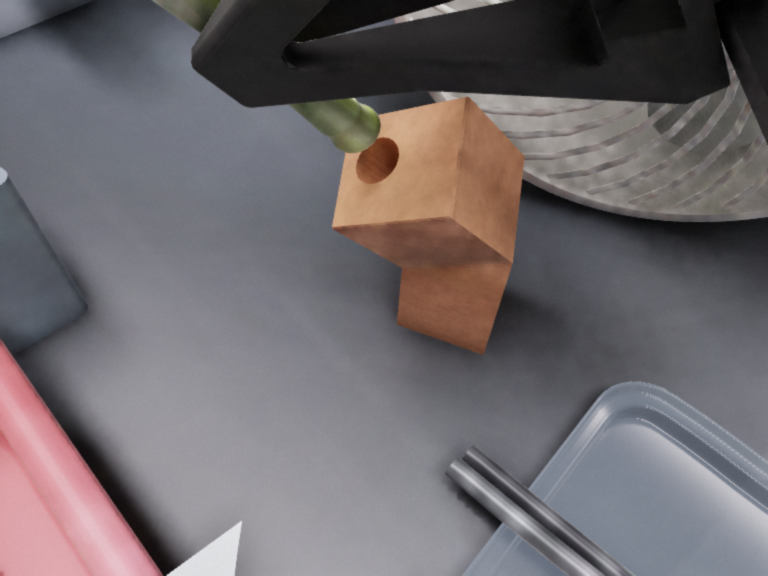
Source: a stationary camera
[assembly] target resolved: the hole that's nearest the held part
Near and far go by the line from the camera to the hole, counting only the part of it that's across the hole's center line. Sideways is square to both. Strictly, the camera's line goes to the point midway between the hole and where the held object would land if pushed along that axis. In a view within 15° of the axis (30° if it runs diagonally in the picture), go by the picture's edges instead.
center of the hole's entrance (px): (377, 161)
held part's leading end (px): (362, 133)
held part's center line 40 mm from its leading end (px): (225, 23)
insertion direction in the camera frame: [0.57, 0.28, 0.77]
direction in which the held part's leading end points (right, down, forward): [0.54, 0.28, 0.80]
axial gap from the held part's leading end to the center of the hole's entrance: 11.5 mm
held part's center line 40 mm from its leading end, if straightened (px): (220, 24)
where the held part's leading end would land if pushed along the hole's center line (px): (392, 157)
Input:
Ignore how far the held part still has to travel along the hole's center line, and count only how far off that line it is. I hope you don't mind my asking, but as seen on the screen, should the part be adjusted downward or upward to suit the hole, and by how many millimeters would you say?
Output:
Downward, 2.8 mm
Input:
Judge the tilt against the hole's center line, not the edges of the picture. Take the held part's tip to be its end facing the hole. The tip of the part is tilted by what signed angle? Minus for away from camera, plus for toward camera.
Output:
-2°
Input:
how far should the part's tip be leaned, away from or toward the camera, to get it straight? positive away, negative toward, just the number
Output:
-2°
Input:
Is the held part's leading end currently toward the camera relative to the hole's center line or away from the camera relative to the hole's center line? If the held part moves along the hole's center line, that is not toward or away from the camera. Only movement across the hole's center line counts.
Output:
toward
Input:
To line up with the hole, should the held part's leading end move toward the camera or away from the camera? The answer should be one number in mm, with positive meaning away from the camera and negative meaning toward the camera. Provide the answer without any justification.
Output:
3.2
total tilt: 2°
